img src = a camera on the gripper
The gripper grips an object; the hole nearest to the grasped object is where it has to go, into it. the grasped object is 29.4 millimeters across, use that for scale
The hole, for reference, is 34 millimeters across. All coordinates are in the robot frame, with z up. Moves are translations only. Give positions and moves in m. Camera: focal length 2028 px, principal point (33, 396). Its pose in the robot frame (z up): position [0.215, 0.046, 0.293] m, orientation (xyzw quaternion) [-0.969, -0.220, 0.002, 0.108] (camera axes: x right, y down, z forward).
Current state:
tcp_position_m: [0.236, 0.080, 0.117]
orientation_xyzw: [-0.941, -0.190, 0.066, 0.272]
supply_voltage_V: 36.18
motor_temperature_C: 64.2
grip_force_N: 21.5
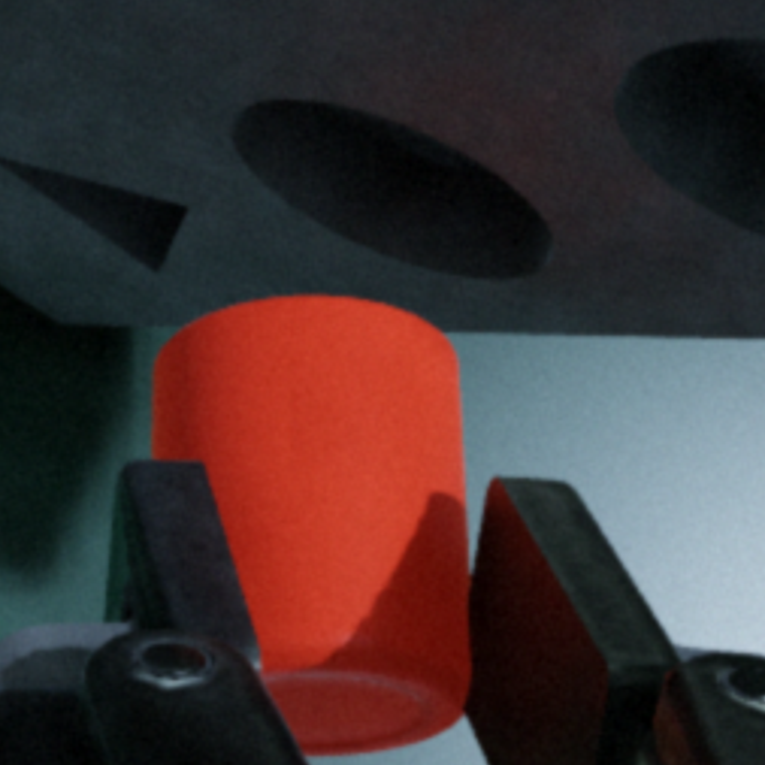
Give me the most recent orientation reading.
[-0.941, -0.190, 0.066, 0.272]

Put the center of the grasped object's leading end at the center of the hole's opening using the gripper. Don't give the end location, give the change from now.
[0.000, 0.020, 0.001]
